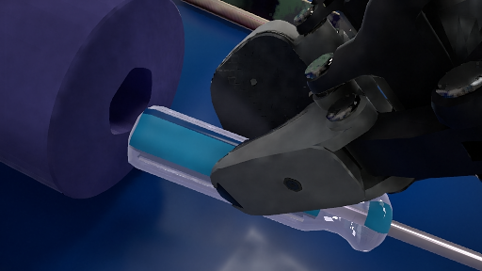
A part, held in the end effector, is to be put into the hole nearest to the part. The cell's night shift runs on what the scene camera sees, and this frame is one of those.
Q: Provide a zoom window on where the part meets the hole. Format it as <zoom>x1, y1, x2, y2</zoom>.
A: <zoom>30, 30, 230, 230</zoom>
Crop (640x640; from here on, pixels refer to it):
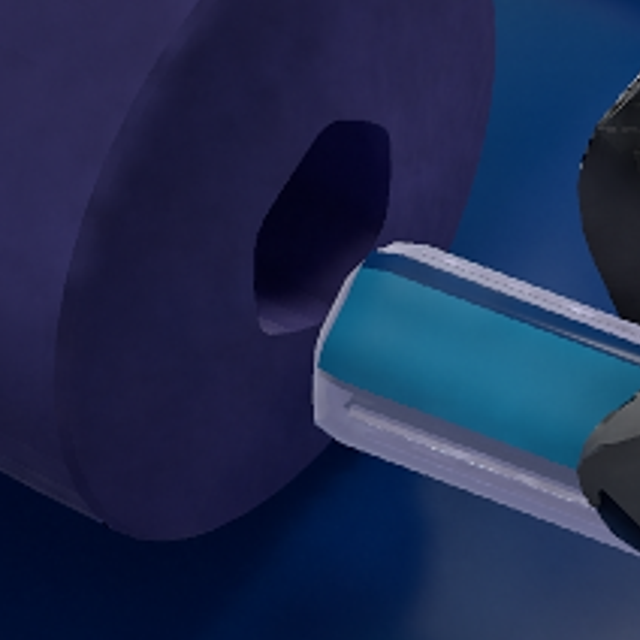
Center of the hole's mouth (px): x=327, y=228
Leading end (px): x=341, y=326
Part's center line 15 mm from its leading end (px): x=473, y=375
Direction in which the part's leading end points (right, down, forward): [-0.94, -0.35, 0.01]
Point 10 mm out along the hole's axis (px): x=411, y=266
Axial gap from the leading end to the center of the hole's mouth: 3.7 mm
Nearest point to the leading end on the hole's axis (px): x=358, y=242
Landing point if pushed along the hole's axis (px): x=312, y=312
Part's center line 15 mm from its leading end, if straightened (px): x=464, y=383
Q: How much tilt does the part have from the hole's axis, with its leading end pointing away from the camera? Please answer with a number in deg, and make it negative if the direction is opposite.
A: -7.8
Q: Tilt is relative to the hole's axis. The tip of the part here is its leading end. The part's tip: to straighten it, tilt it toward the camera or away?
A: Away, by 7.8°.
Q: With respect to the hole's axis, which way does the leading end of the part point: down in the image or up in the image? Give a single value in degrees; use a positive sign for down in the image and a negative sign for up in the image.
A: +4.1
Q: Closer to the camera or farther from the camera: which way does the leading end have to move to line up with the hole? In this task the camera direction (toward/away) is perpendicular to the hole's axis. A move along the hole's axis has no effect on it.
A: Closer
